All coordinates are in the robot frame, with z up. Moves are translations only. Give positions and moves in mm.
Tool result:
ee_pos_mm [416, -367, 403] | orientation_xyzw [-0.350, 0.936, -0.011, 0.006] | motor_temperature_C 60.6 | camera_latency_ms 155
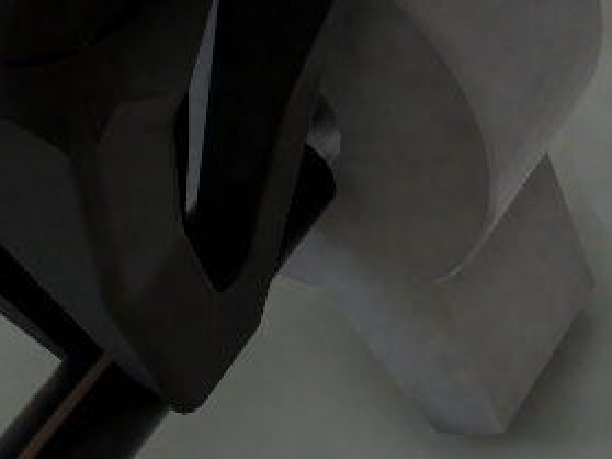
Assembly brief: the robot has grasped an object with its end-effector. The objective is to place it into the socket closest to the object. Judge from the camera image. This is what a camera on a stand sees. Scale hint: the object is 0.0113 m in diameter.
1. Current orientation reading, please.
[-0.350, 0.936, -0.011, 0.006]
